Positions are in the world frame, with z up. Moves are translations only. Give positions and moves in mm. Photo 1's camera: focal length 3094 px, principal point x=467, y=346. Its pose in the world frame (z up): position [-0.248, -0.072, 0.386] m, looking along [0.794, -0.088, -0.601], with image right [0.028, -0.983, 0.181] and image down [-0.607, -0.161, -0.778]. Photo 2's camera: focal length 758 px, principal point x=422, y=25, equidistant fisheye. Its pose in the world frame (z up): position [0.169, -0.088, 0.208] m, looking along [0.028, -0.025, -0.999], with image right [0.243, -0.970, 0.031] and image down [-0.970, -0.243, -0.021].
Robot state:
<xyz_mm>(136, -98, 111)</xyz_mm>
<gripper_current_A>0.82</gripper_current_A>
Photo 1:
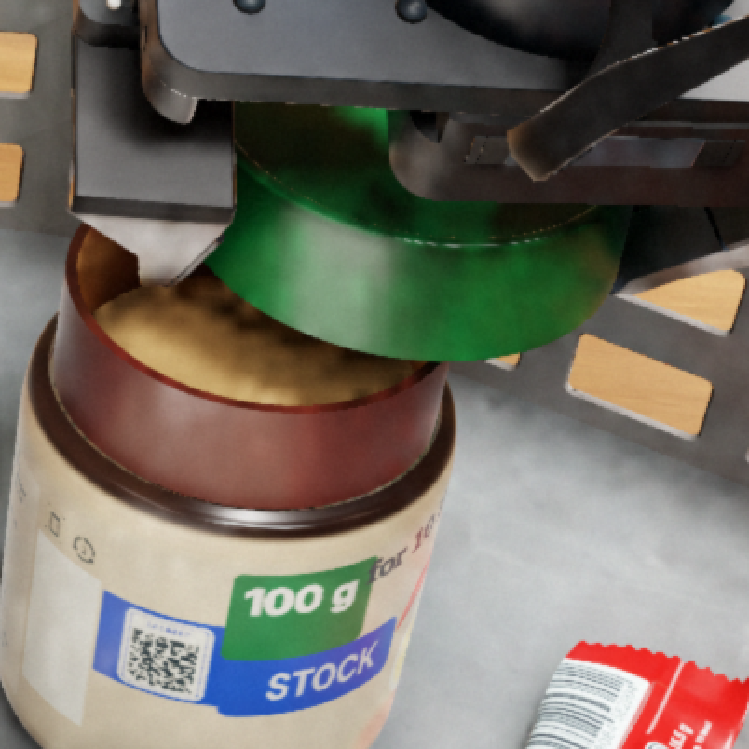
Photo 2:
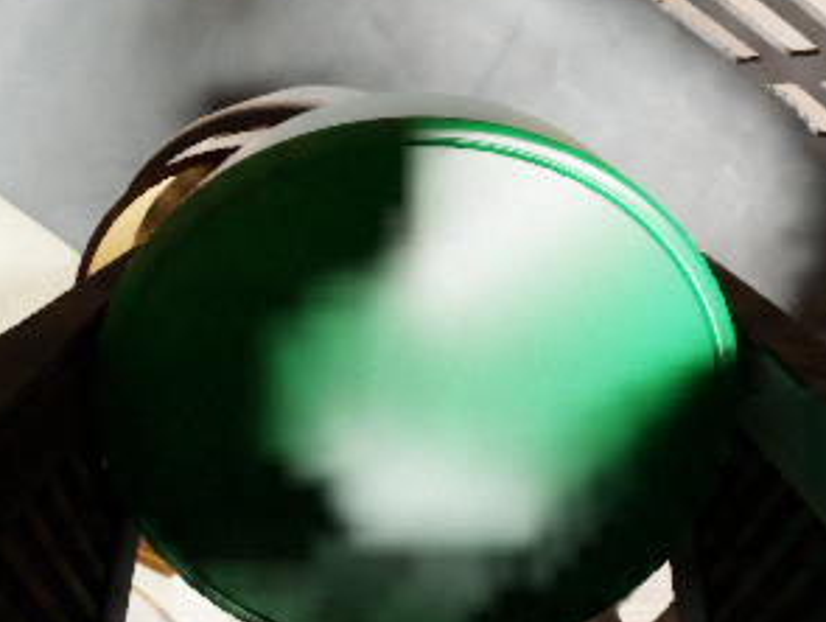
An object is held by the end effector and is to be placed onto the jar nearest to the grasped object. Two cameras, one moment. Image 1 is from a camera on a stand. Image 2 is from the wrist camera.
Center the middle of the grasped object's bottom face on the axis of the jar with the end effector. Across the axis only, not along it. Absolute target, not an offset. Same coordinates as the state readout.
(128, -80, 111)
